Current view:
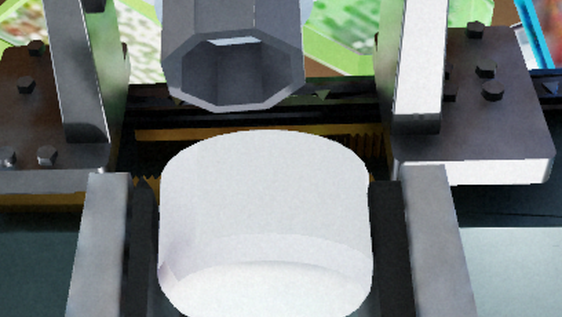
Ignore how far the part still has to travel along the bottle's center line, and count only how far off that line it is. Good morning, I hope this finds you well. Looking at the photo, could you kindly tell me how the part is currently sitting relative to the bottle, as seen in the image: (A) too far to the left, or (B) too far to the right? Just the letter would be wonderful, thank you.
B
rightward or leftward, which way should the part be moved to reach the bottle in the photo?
leftward
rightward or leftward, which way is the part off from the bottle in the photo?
rightward
